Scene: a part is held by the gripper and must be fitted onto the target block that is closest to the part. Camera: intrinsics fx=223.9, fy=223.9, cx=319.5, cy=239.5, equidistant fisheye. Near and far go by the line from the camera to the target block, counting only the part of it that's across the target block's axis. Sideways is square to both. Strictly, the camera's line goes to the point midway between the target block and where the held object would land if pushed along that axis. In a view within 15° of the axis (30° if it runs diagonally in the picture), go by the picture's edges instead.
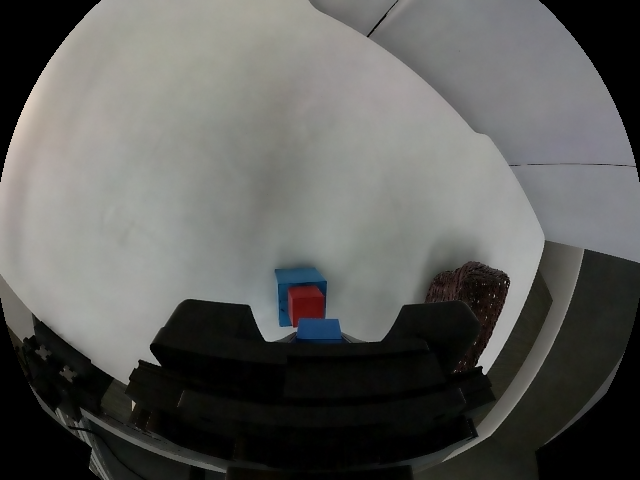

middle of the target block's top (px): [308, 312]
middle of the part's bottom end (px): [318, 334]
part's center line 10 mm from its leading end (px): [318, 341]
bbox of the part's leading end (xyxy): [298, 317, 338, 349]
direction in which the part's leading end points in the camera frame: [-0.01, -0.13, 0.99]
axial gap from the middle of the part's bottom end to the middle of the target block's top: 34 mm
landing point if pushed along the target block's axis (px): [308, 314]

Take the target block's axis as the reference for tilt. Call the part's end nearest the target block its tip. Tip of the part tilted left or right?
Right

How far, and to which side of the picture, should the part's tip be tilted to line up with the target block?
13° to the left

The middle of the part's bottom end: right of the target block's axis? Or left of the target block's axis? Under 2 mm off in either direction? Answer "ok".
ok

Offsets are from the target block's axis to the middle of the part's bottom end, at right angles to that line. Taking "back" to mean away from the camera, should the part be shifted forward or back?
forward

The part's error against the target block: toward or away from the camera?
Away
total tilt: 15 degrees
